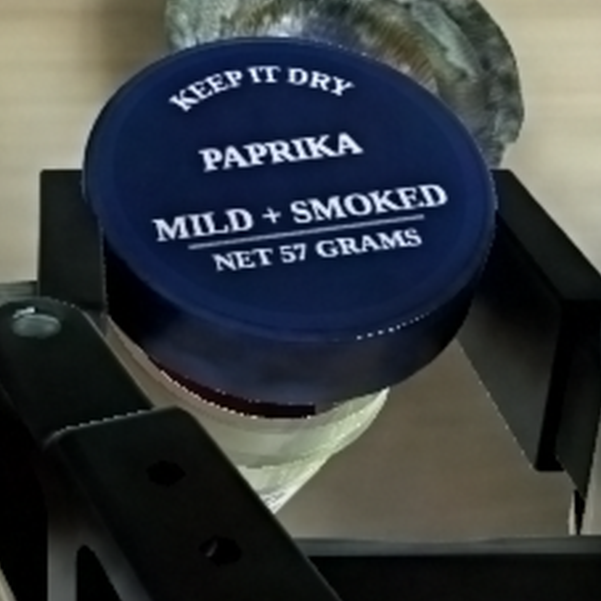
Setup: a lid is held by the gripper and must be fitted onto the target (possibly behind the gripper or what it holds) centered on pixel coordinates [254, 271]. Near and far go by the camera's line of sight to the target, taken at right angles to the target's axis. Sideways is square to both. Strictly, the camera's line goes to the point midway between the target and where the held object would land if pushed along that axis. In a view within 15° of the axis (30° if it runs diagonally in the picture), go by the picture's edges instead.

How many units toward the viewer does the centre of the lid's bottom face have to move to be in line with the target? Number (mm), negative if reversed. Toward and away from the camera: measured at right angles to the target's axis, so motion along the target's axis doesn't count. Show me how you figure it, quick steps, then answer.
Bottom at [275, 235], target at [254, 271]
Gap along the axis ≈ 7.7 mm
Pushed straight on, it lands at [255, 265]
Its miss has a component of 5.2 px away from the viewer
Scale that way ≈ 5.98 px/mm
Offset = 5.2 / 5.98 = 0.9 mm
So: 0.9
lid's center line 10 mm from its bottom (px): [285, 184]
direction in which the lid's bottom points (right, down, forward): [-0.01, 0.69, 0.72]
